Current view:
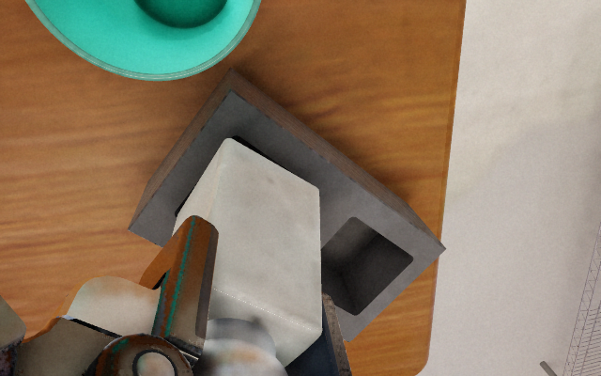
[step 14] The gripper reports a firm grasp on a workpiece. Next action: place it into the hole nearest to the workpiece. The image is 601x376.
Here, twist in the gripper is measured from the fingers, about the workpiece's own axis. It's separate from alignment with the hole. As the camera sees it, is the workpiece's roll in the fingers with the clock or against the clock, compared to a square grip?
against the clock
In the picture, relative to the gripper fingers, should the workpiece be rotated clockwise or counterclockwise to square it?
It should be rotated clockwise.
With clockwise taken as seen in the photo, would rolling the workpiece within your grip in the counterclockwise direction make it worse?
Yes
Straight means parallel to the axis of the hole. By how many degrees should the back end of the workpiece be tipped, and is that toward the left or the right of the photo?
7°, toward the right.
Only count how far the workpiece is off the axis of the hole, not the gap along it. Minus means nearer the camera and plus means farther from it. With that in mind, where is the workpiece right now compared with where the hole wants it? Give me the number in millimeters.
-2.3 mm
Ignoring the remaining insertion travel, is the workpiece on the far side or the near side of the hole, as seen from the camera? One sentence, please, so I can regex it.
It is on the near side.
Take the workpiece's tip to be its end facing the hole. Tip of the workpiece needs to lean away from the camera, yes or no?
Yes
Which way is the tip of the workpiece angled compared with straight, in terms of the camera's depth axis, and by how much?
Toward the camera, 4°
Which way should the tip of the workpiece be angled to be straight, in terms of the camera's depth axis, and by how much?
Away from the camera, 4°
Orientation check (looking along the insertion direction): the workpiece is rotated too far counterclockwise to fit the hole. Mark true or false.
True
